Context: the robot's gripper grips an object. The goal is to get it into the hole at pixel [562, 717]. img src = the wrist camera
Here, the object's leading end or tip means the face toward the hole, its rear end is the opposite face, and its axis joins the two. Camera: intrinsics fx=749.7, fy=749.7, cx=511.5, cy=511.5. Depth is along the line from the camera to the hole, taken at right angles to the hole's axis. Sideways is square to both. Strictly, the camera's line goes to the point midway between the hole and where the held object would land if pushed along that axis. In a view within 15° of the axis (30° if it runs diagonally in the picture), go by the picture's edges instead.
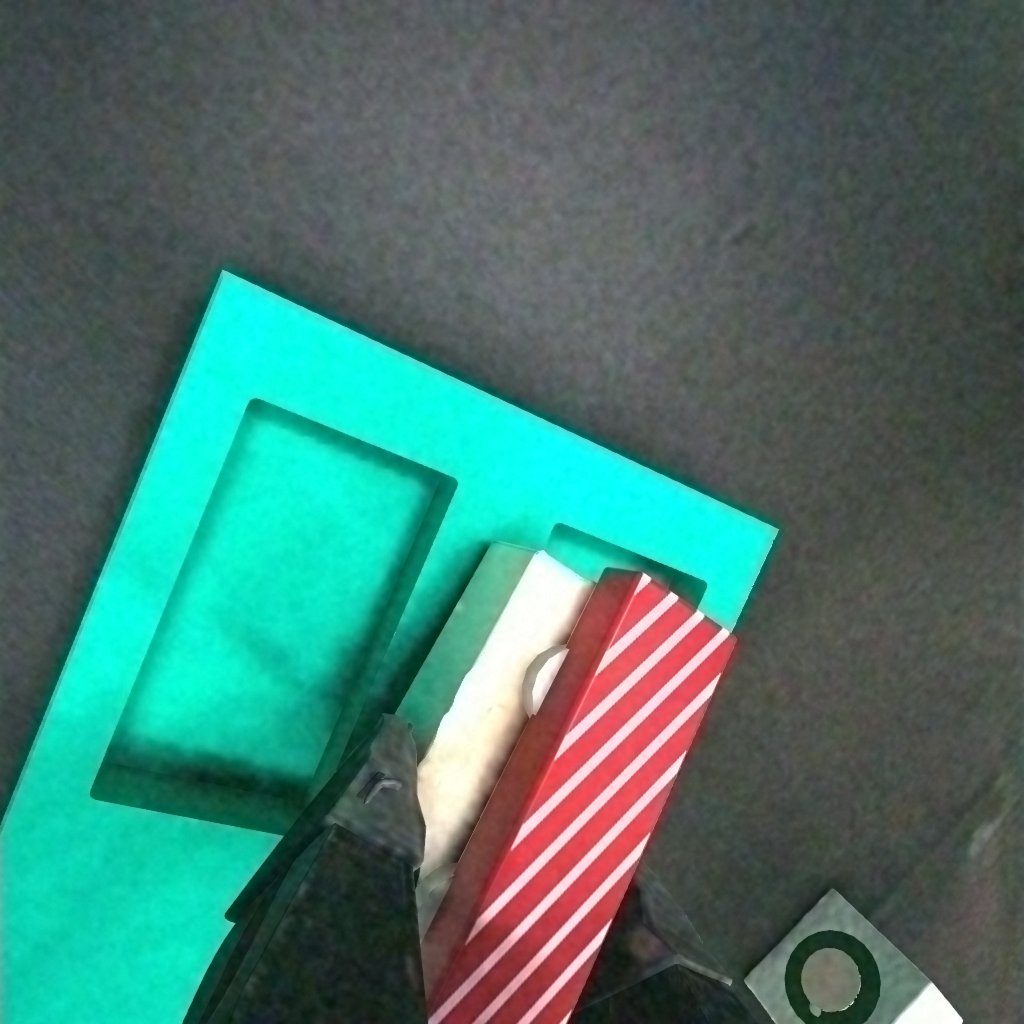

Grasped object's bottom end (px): [471, 757]
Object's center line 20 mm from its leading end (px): [520, 795]
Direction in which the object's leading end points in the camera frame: [-0.43, 0.00, 0.90]
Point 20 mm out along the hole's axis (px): [604, 768]
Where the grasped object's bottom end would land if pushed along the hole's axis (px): [456, 728]
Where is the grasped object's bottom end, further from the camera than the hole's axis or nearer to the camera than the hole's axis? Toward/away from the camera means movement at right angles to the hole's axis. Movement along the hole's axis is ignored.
Nearer
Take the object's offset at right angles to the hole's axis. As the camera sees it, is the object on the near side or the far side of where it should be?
the near side
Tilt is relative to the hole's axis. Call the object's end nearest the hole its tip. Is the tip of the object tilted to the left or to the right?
The tip is tilted to the left.
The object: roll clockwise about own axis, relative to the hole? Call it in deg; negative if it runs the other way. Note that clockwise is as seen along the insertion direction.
11
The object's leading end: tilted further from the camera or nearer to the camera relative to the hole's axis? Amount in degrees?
Further, 6°
